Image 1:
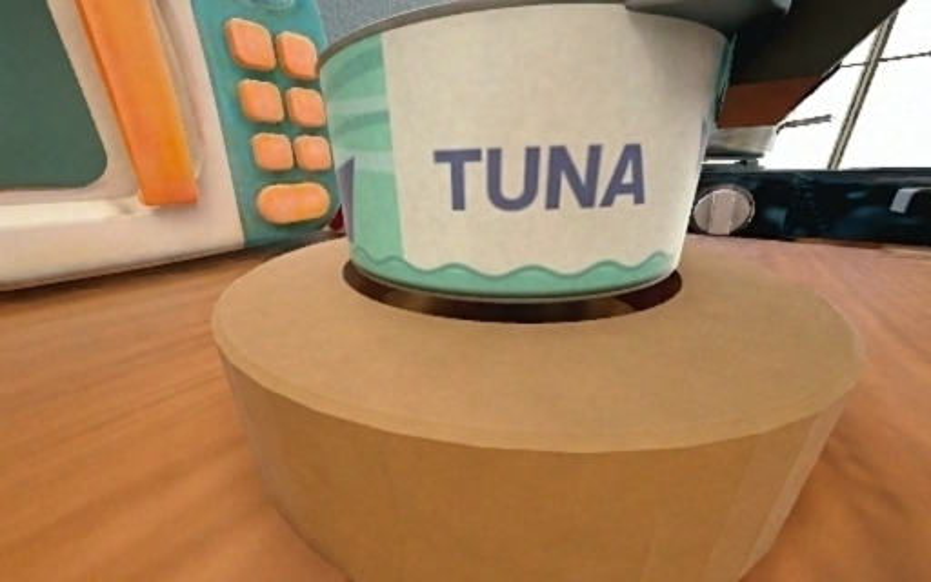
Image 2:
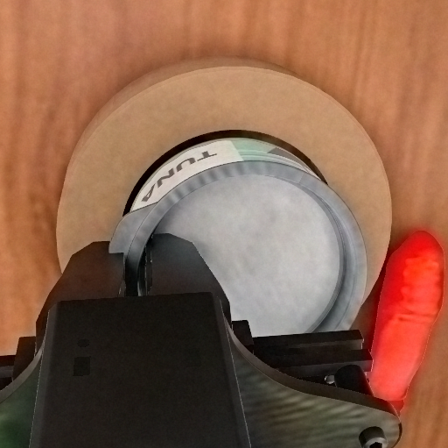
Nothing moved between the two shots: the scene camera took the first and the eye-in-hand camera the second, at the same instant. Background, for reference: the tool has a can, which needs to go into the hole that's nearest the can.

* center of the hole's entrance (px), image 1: [502, 256]
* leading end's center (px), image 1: [504, 246]
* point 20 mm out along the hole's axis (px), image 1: [506, 162]
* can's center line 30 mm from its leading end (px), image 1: [506, 90]
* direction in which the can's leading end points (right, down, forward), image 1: [0.04, 0.92, 0.38]
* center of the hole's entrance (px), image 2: [231, 236]
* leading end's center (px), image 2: [231, 240]
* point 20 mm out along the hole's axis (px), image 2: [241, 263]
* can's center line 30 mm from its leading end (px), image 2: [248, 278]
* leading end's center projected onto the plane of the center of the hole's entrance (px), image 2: [230, 237]
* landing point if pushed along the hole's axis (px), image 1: [504, 256]
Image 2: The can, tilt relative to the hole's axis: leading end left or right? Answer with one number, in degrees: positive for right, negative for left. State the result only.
-1.3
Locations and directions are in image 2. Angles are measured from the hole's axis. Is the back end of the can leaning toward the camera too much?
Yes
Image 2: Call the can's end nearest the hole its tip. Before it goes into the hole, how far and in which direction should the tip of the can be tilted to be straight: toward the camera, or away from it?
2.4° toward the camera
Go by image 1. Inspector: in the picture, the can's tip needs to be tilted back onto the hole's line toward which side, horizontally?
Left
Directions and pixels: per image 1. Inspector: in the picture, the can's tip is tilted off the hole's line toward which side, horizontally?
Right
